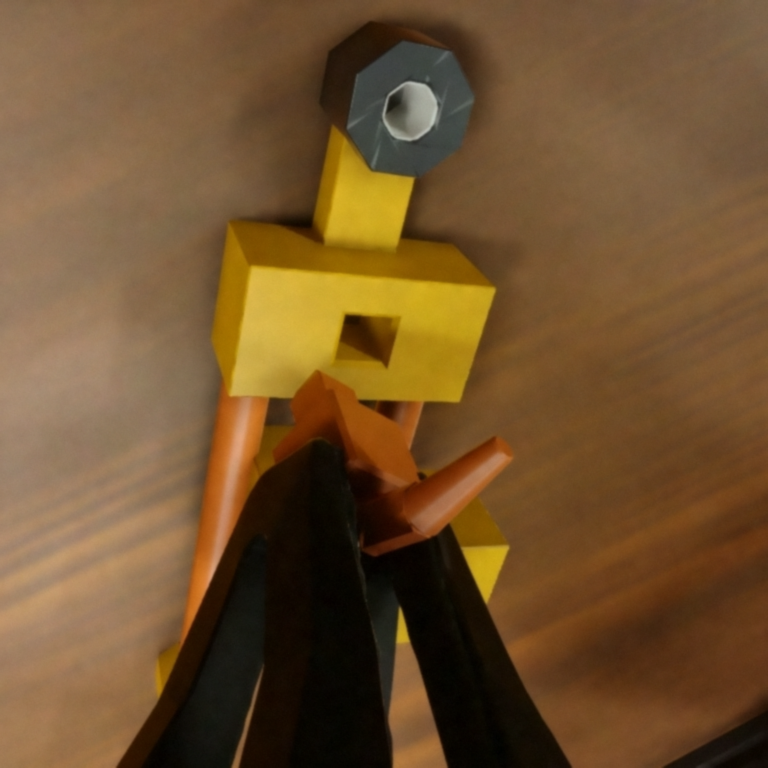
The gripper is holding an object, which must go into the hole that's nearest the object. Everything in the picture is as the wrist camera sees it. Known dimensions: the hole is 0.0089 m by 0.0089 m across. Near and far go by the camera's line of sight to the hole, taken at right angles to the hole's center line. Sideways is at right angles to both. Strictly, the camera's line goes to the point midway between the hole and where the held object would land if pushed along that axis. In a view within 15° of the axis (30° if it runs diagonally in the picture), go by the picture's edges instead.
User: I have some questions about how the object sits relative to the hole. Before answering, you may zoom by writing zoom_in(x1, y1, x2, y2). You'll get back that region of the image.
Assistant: zoom_in(230, 240, 510, 520)
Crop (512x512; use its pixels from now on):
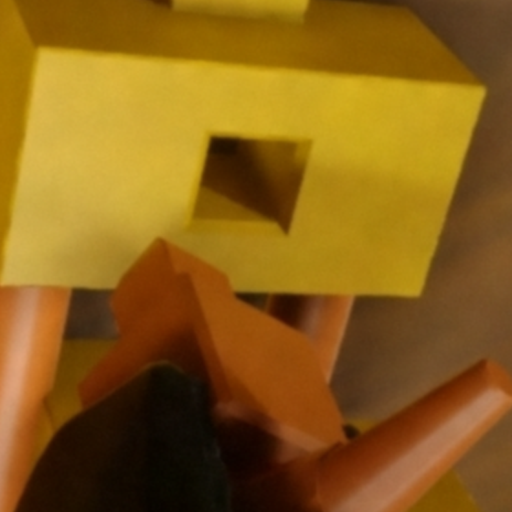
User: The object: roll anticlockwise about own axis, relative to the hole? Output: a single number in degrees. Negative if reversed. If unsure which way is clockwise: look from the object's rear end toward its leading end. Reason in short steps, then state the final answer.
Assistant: Across its leading end, its midline runs from (139, 294) to (185, 243)
Matched to the hole, that would run from (154, 297) to (170, 238)
So it's rolled about 26° clockwise
Answer: -26
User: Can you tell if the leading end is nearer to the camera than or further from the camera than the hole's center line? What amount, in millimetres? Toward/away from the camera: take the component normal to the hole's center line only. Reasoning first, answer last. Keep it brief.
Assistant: Leading end at (162, 268), hole at (247, 185)
Gap along the axis ≈ 3.6 mm
Pushed straight in, it lands at (152, 248)
Its miss has a component of 10.1 px further from the camera
Scale that way ≈ 8.76 px/mm
Offset = 10.1 / 8.76 = 1.2 mm
Answer: further, 1.2 mm
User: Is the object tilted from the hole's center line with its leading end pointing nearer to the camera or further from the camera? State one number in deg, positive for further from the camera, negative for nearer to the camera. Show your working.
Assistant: If it were straight, the object would be seen about 36° from end-on
It's seen about 39° from end-on
Its rear end leans 39 - 36 = 3° further from the camera, so its leading end points nearer to the camera
Answer: -3
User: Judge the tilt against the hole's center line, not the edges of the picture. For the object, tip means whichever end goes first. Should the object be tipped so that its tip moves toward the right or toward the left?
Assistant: Its tip should move toward the left.
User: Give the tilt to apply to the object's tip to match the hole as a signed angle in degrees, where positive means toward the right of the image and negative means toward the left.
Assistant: -5°
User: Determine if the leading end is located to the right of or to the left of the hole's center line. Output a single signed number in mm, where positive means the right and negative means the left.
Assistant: -10.7
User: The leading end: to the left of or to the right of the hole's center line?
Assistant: left
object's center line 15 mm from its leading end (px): (197, 374)
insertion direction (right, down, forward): [-0.31, -0.52, 0.79]
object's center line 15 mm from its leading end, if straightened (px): (207, 362)
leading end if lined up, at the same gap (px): (259, 204)
